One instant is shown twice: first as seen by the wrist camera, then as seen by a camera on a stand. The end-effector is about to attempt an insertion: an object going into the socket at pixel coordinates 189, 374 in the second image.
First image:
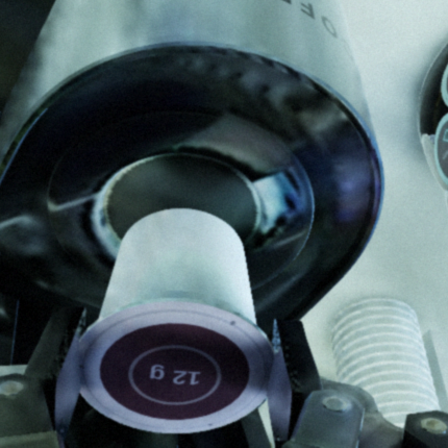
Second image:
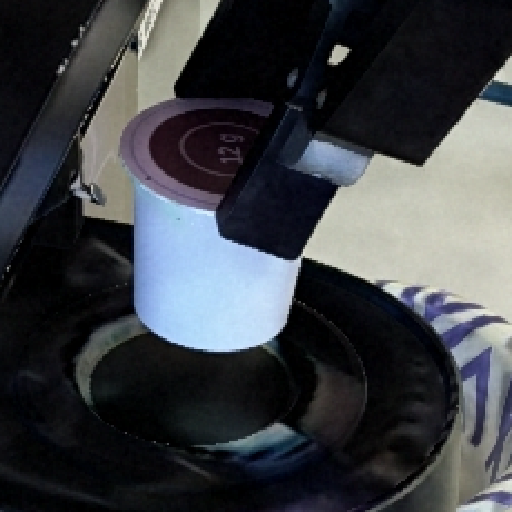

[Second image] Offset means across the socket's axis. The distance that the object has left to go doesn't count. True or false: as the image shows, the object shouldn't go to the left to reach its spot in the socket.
False
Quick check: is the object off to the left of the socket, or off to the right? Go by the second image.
It's off to the right.
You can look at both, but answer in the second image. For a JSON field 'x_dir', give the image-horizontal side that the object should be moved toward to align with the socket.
left
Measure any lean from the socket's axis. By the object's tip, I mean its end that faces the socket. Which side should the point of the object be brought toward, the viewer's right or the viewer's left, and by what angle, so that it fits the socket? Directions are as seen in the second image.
The viewer's right, 4°
